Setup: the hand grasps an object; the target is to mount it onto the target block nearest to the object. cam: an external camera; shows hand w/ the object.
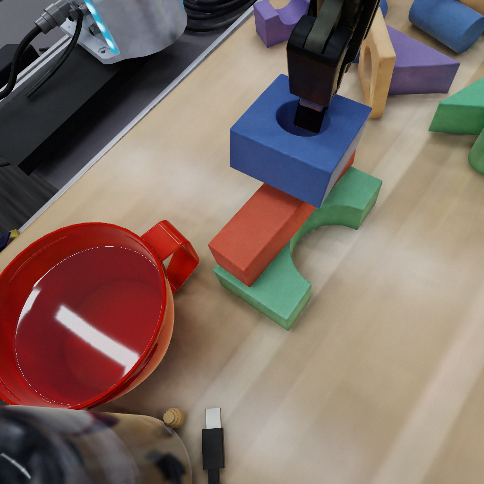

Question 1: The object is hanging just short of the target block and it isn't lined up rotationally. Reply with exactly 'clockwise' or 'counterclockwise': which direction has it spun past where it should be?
counterclockwise
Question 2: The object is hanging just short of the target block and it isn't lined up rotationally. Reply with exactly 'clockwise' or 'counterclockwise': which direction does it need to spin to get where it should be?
clockwise
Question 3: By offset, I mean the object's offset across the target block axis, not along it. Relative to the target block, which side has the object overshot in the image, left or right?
Right
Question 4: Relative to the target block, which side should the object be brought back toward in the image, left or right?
Left
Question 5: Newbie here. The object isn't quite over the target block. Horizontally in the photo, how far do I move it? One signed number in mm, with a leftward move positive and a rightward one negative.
+7.3 mm
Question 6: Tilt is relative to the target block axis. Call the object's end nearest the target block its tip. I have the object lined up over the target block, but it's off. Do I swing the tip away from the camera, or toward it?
Away from the camera.
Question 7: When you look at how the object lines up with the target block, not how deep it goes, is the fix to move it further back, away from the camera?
No
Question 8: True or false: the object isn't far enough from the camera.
False
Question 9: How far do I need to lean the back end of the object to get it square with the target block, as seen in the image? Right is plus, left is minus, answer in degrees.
-10°
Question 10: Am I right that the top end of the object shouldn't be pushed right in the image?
Yes
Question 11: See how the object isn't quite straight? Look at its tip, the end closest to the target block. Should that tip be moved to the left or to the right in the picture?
Right
